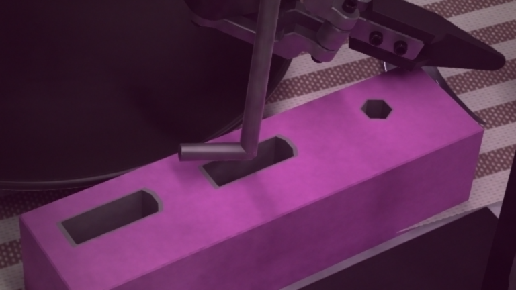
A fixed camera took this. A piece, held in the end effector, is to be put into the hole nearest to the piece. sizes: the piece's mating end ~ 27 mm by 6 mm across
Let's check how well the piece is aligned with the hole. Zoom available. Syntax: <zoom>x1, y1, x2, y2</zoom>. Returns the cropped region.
<zoom>20, 0, 310, 290</zoom>
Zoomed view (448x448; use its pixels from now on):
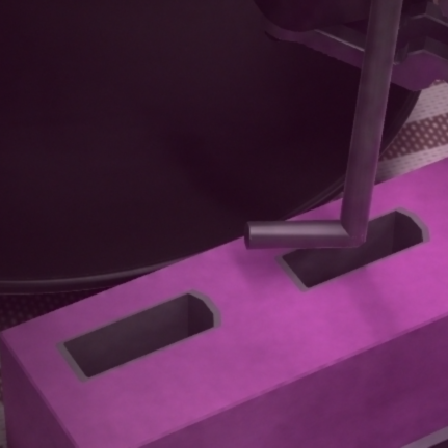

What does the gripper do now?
Tilt the piece's back end 4° left and 9° towards the camera, pivoting on its bottom. Roll it 21° counterclockwise, as seen from its back end. Shift the piece 11.5 mm right and 6.1 mm away from the camera. Then push it straight in.

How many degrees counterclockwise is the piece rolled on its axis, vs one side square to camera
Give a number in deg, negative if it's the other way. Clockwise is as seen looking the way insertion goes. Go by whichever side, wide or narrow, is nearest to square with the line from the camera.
15
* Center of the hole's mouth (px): [355, 247]
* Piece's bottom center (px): [304, 245]
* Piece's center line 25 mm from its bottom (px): [317, 152]
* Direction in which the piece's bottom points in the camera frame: [-0.13, 0.81, 0.58]
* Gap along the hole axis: 5.9 mm
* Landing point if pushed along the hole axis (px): [303, 263]
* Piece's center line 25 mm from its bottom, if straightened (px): [309, 163]
